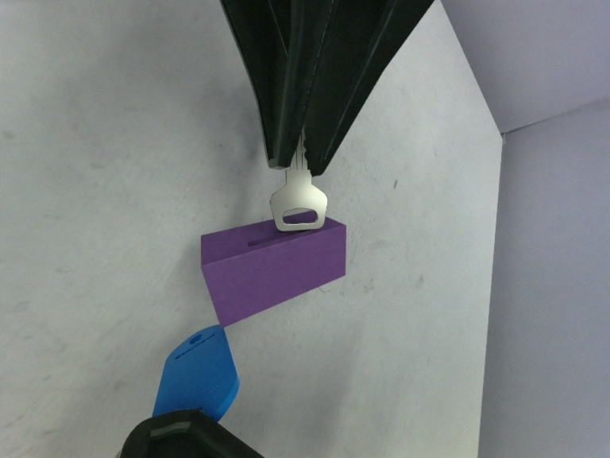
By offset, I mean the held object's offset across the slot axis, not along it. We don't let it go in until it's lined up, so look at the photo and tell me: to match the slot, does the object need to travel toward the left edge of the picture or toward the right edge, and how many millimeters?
Toward the left edge, 9.1 mm

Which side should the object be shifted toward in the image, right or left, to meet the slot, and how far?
Left, 9.1 mm

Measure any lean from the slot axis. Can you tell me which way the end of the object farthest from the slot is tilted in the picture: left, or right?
Right

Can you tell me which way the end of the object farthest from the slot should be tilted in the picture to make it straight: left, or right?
Left

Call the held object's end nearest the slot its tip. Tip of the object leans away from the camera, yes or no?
No
